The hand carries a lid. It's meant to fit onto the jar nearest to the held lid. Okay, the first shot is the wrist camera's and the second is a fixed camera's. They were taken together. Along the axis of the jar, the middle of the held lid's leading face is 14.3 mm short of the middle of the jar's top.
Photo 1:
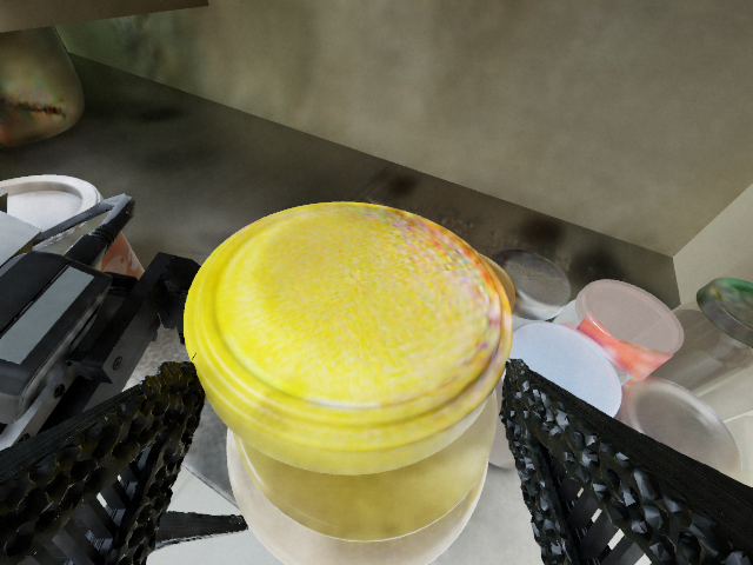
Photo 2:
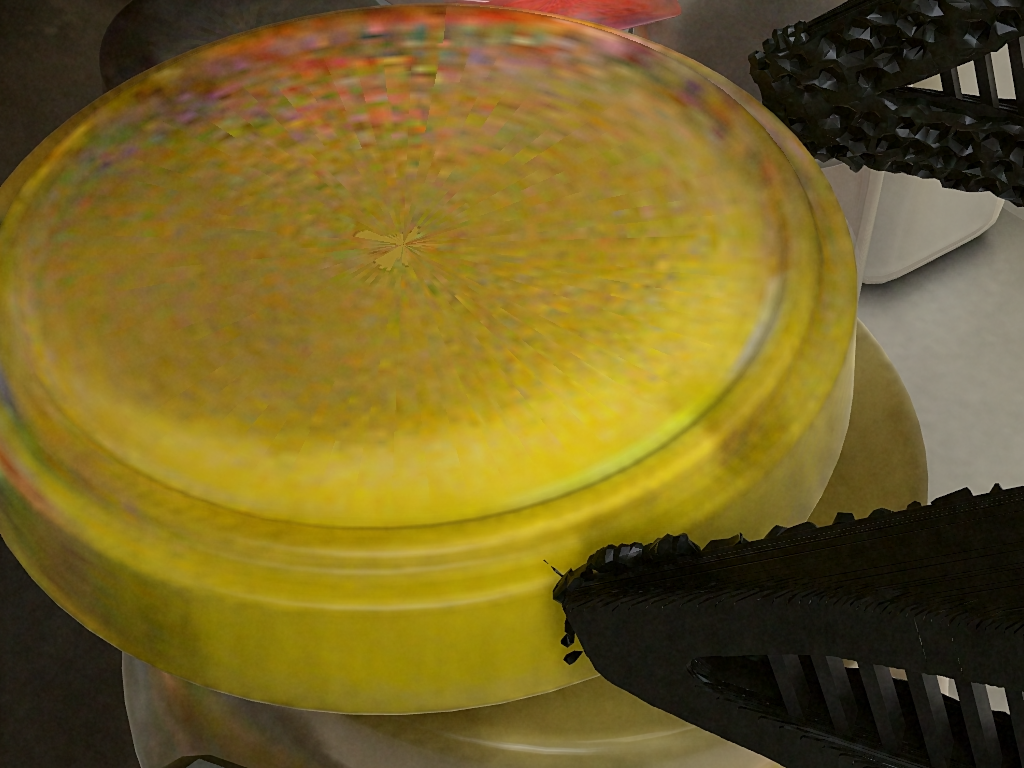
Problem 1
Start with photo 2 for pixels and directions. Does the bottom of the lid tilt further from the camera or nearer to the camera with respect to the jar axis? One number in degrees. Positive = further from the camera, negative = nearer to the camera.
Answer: -2

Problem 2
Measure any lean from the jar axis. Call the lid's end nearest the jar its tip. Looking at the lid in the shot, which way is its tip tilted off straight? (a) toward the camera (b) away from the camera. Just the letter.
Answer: a

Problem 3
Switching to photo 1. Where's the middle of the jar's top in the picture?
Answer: (365, 369)

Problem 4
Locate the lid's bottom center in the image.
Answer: (354, 314)

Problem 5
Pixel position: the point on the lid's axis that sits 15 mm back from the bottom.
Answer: (356, 289)

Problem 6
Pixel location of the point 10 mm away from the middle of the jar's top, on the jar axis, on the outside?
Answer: (366, 357)

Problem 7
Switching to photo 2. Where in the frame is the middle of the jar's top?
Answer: (541, 428)

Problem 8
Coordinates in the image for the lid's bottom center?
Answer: (413, 356)

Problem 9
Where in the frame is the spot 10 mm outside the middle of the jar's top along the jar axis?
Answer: (544, 380)

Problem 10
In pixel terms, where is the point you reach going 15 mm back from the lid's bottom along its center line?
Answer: (405, 273)

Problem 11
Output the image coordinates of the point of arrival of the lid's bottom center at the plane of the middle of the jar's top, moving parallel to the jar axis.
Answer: (414, 426)

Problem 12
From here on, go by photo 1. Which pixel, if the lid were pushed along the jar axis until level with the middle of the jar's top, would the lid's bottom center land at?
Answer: (353, 333)
